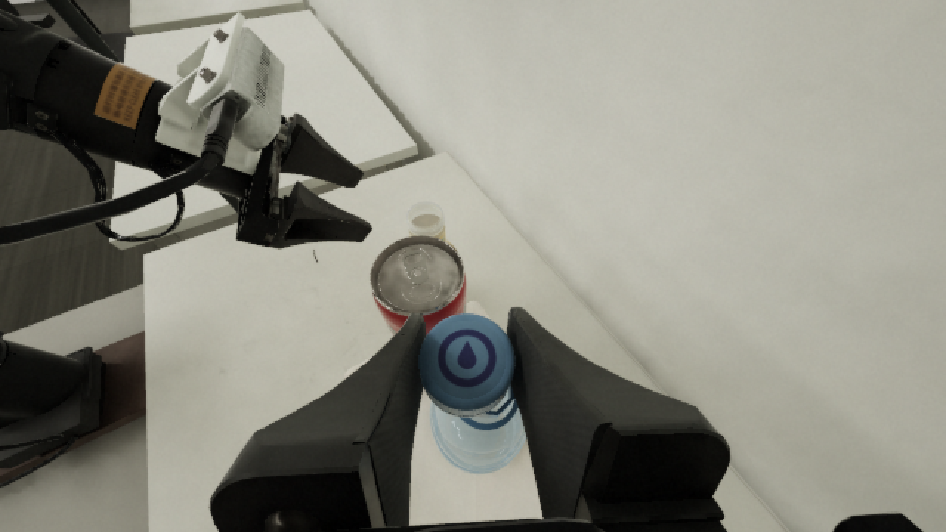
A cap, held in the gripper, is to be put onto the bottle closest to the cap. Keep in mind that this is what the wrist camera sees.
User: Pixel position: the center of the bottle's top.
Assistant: [487, 384]
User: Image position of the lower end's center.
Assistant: [466, 368]
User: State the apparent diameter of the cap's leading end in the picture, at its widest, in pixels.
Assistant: 92
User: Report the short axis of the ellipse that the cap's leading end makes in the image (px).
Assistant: 90
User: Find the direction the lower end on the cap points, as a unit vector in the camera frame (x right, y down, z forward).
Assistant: [-0.03, 0.55, 0.83]
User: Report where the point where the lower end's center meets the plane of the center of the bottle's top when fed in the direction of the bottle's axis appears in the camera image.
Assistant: [466, 387]
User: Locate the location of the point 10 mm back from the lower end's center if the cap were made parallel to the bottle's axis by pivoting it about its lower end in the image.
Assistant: [466, 359]
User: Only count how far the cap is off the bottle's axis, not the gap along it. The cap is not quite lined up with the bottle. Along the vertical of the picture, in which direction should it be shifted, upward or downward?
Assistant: Upward
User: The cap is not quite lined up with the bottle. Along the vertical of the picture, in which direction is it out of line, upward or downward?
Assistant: Downward
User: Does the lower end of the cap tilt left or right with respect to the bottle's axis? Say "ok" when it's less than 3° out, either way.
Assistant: ok
